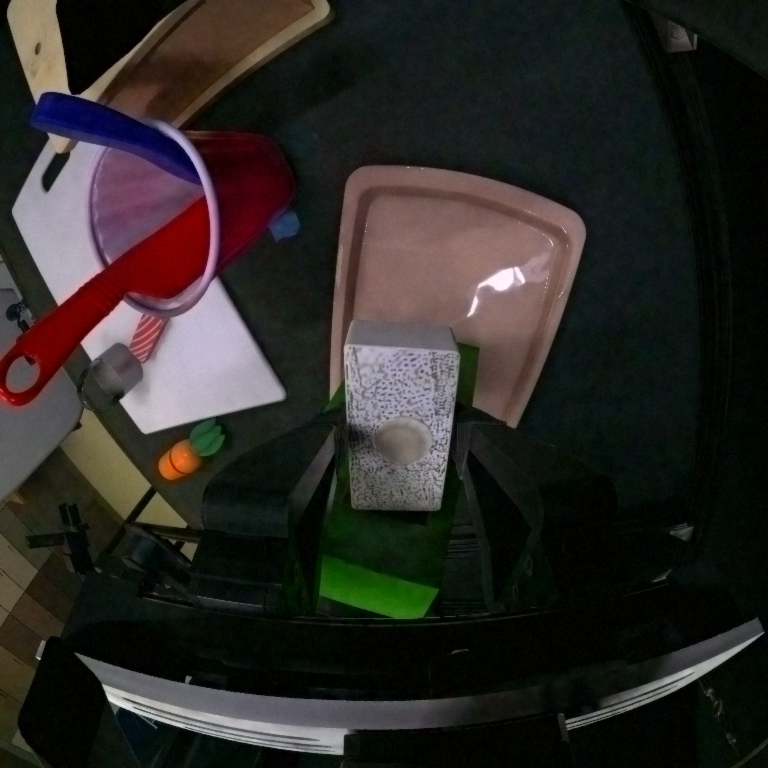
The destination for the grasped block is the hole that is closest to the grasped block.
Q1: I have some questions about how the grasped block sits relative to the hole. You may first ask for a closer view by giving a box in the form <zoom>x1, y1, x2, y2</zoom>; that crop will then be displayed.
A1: <zoom>200, 250, 540, 590</zoom>
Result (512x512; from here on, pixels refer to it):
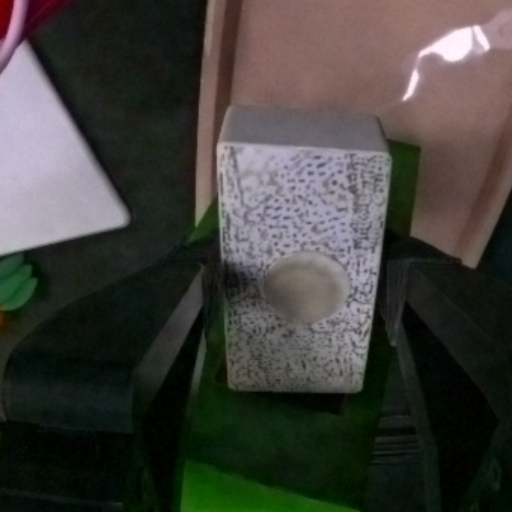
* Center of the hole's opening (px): (288, 368)
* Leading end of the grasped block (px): (295, 364)
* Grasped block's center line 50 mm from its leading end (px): (301, 213)
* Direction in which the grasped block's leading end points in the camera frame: [-0.01, 0.86, 0.50]
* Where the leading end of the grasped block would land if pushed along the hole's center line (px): (294, 370)
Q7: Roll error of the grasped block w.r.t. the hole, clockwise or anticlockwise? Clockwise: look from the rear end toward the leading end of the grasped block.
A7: Anticlockwise
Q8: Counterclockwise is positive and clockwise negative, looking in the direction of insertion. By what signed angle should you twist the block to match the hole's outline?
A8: -13°
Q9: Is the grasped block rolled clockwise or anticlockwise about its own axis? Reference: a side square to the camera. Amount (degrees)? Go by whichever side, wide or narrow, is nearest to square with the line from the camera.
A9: Anticlockwise, 1°
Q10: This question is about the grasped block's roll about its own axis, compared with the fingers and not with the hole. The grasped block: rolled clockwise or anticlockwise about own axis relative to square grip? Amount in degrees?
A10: Clockwise, 2°
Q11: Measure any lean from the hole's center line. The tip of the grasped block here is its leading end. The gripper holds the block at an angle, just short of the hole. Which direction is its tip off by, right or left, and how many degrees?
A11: Right, 6 degrees
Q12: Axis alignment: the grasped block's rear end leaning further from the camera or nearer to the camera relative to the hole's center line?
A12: Further
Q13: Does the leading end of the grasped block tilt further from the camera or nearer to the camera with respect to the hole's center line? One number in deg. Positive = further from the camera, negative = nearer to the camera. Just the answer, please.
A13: -7
